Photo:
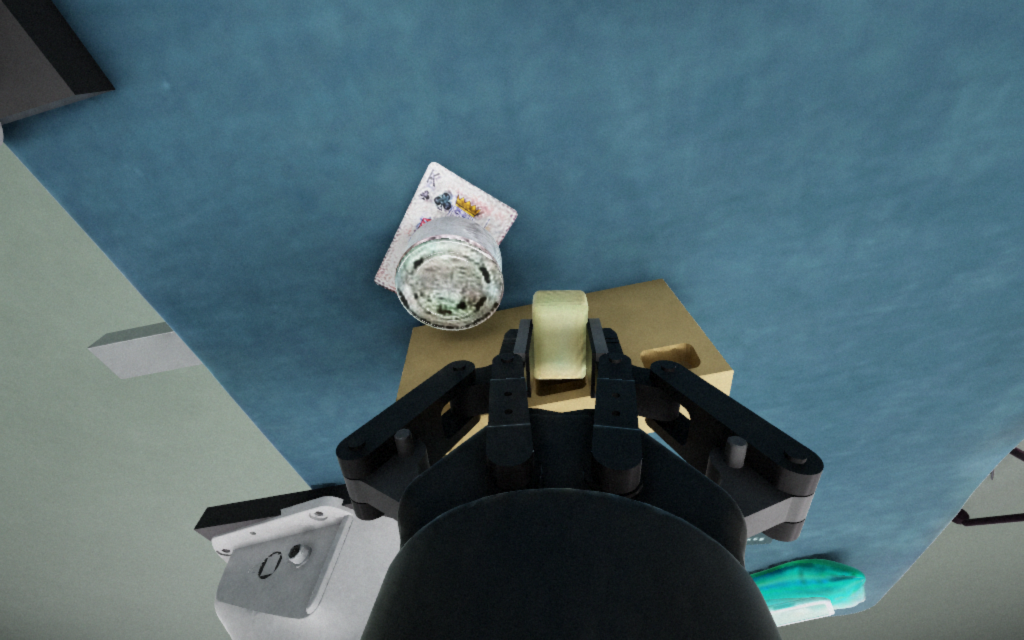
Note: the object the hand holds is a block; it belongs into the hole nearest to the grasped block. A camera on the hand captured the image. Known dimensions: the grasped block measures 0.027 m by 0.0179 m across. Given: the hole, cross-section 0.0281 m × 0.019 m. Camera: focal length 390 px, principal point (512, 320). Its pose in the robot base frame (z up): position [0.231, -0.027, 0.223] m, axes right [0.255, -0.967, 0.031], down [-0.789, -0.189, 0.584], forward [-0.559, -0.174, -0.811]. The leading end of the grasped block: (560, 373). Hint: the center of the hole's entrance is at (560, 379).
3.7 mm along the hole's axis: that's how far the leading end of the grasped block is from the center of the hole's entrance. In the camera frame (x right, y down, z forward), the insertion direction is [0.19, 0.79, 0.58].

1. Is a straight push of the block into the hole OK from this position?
No. Tilt the block's tail end 8 degrees left and 14 degrees to the near side, pivoting on its leading end. Twist it 7 degrees counterclockwise, as seen from its tail end. Then slide it straight in.
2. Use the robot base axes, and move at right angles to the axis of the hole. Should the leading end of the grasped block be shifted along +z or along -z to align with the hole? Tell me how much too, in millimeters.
0.0 mm
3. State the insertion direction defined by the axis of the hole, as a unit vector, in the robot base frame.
[-0.90, -0.43, 0.00]
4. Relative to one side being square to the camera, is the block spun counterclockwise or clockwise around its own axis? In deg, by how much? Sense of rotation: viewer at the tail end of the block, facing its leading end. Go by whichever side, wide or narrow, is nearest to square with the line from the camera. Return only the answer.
2 degrees counterclockwise
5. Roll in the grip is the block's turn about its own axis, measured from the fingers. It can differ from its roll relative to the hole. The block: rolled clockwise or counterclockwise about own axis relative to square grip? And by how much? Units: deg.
1 degree counterclockwise
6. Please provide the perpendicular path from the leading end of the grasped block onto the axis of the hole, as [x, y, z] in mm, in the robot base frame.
[-0.2, 0.3, 0.0]
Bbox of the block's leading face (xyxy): [534, 366, 584, 381]
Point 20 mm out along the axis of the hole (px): (555, 350)
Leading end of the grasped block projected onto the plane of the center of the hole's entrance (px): (560, 378)
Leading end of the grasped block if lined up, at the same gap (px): (559, 373)
